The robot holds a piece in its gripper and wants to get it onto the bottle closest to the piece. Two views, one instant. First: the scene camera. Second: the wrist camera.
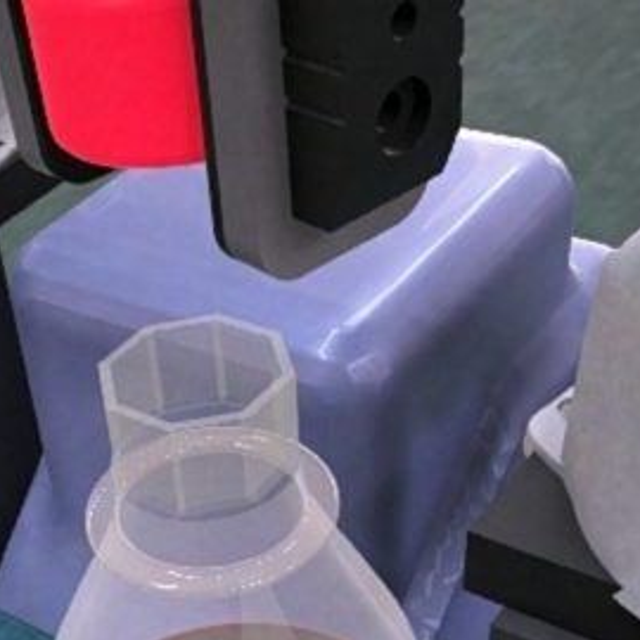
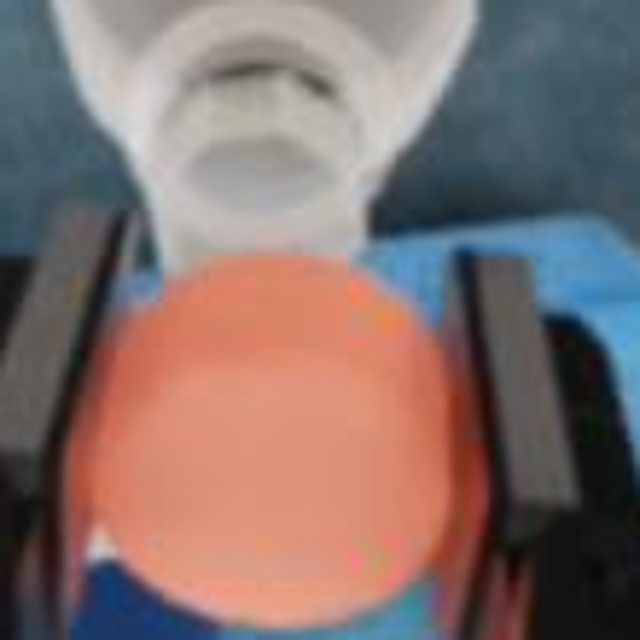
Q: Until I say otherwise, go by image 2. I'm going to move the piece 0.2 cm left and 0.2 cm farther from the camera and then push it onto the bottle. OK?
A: No. Tilt the piece's tail end 4° right, pivoting on its leading end. Then make that move, and slide it straight on.
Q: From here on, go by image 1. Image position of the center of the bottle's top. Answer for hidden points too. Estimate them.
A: [193, 369]
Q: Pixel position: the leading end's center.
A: [193, 111]
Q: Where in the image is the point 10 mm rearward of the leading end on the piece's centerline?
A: [179, 10]
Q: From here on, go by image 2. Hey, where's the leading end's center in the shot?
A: [278, 383]
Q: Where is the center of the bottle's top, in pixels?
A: [258, 220]
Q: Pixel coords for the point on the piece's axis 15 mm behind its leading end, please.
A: [269, 493]
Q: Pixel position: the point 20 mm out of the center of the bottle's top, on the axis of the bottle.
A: [257, 328]
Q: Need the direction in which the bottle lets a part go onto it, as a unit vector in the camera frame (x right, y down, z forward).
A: [-0.05, -0.58, 0.81]
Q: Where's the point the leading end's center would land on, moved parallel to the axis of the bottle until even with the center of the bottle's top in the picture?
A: [275, 204]
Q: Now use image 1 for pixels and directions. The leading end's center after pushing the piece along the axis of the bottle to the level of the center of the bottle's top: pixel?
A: [217, 366]
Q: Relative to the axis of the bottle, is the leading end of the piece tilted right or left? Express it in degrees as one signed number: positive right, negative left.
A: +2
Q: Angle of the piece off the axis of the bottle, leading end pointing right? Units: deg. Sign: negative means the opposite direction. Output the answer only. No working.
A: +2
